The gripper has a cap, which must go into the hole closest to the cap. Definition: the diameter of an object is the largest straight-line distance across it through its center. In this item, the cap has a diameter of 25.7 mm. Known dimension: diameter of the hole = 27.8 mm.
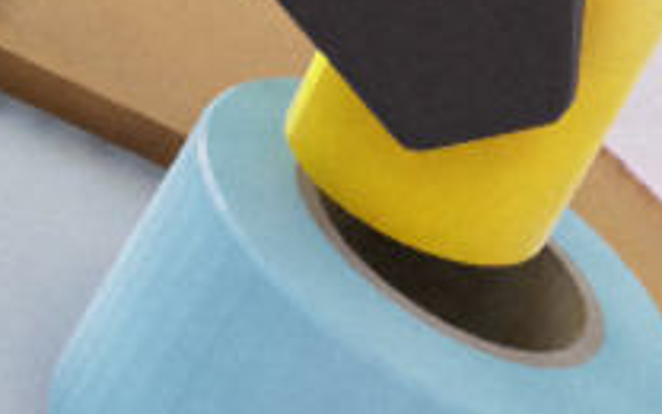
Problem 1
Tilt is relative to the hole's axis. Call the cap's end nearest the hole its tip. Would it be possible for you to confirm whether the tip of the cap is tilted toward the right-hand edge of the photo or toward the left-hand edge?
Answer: It is tilted toward the right-hand edge.
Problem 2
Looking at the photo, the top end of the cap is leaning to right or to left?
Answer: left
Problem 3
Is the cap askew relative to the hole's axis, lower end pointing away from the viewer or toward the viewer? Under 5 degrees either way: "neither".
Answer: neither
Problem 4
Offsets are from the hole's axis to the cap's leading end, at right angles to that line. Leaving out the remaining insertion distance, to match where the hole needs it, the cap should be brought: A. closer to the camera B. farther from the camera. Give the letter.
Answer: A
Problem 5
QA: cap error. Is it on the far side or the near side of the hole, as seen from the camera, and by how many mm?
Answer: Far side, 3 mm
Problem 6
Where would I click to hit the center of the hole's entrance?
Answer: [455, 244]
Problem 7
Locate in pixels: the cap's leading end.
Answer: [419, 174]
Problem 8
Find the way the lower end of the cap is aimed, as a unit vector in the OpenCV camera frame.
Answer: [-0.46, 0.81, 0.36]
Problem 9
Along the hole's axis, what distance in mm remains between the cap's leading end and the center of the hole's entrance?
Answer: 3 mm
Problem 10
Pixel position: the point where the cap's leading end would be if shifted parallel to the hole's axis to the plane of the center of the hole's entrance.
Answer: [404, 196]
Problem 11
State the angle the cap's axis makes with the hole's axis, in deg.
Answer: 6
